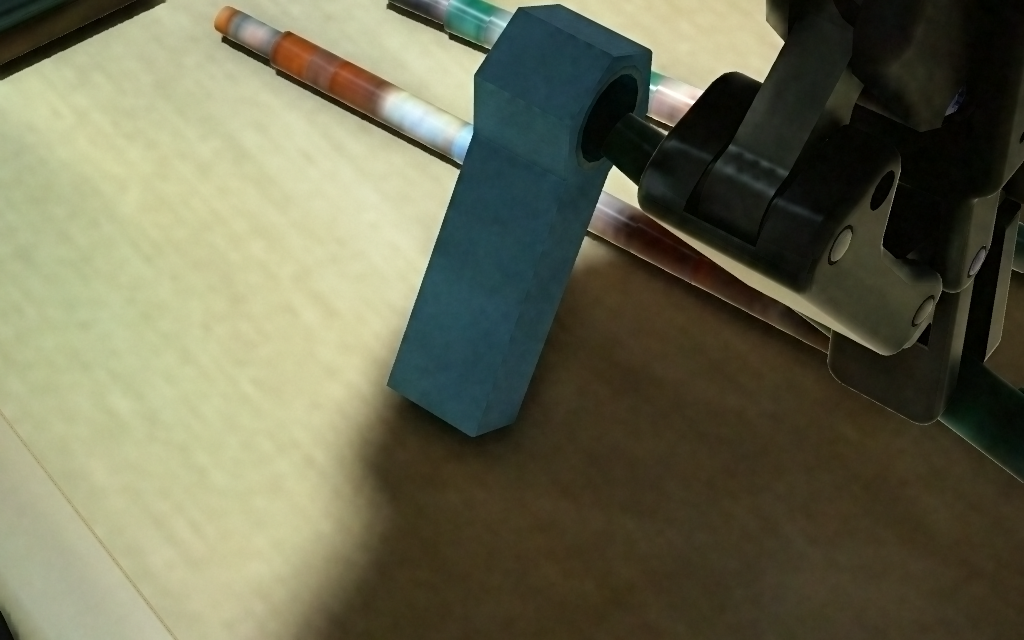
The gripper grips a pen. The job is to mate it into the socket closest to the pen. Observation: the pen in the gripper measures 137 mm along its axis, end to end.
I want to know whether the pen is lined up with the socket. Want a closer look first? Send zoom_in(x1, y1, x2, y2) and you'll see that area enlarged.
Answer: zoom_in(520, 50, 720, 250)
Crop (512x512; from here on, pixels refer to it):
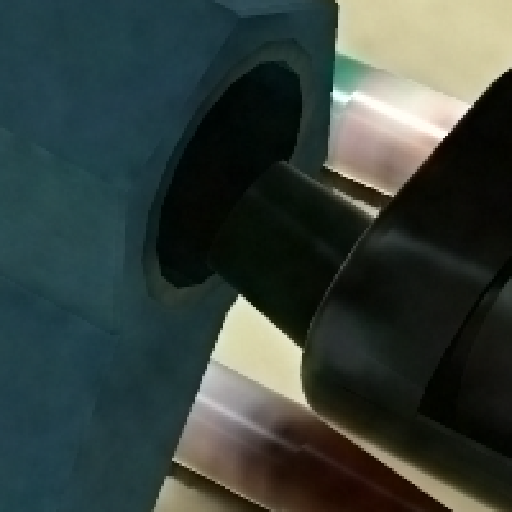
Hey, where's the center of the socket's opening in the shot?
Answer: (230, 174)
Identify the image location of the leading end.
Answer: (243, 212)
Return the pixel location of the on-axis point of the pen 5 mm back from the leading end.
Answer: (300, 254)
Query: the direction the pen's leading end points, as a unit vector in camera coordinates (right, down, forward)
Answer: [-0.77, -0.60, 0.22]
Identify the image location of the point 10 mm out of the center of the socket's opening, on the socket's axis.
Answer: (348, 236)
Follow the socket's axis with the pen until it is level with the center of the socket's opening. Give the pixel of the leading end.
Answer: (222, 201)
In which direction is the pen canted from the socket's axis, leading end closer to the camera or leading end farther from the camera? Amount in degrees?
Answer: 11° closer
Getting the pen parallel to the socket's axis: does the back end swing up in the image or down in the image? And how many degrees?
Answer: 9° up
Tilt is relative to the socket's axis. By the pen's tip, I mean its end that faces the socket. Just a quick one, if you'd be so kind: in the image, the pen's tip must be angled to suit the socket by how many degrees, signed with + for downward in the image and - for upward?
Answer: +9°
